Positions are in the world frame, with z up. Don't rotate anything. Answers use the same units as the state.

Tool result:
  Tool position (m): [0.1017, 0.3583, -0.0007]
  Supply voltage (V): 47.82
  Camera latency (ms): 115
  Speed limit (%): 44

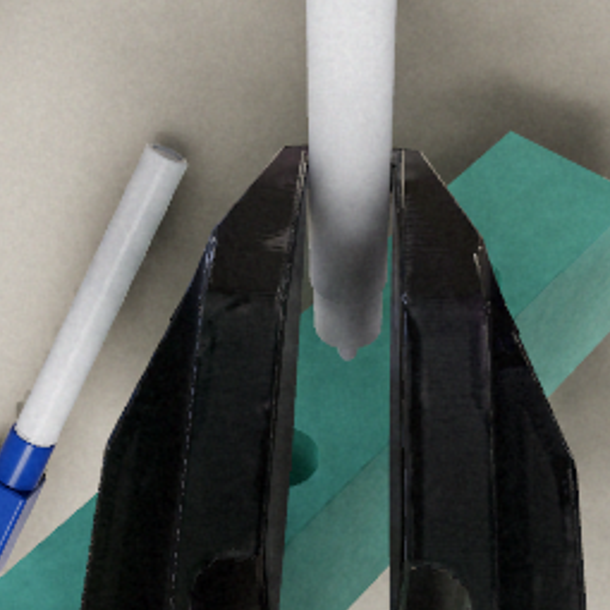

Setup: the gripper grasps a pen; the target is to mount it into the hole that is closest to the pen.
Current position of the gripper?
[0.1017, 0.3583, -0.0007]

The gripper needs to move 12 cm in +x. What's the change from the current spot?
[0.1200, 0.0000, 0.0000]
